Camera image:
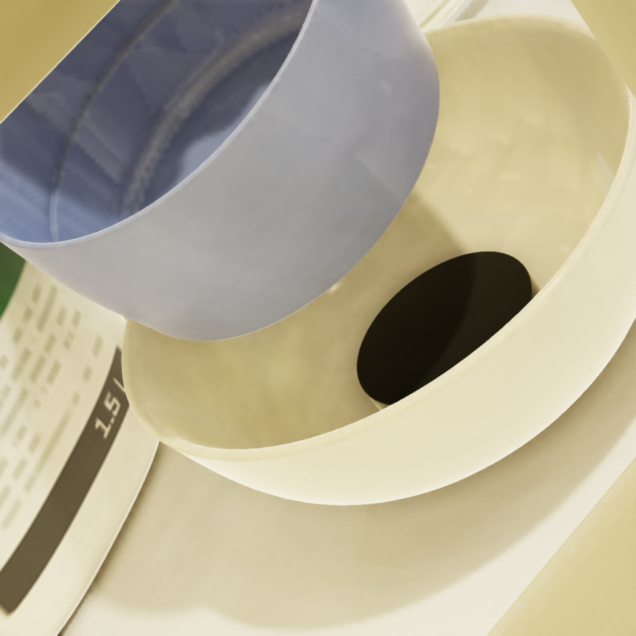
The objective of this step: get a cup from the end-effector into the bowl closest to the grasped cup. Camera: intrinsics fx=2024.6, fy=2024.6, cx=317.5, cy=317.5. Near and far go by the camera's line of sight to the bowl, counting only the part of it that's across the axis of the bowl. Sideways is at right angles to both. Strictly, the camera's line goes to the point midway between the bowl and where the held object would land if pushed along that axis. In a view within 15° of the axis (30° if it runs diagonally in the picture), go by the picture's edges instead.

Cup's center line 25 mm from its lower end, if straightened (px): [217, 97]
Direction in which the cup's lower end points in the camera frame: [0.58, 0.50, 0.64]
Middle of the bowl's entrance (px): [365, 224]
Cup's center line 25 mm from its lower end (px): [213, 112]
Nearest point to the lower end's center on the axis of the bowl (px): [331, 179]

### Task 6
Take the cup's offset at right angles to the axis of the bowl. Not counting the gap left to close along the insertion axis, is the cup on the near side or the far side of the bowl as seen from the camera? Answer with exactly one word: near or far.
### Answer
far

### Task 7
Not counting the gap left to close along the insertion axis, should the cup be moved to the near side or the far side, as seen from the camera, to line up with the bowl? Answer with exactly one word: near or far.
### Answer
near
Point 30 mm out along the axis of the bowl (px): [295, 133]

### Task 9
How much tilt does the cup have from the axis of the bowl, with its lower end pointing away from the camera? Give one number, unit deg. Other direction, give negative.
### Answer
+9
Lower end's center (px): [277, 172]

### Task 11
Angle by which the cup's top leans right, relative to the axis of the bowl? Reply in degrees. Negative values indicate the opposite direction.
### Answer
-7

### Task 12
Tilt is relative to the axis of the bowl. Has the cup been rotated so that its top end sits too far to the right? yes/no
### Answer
no

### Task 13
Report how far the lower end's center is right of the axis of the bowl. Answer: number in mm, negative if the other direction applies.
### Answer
-8.7
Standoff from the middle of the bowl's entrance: 15.0 mm
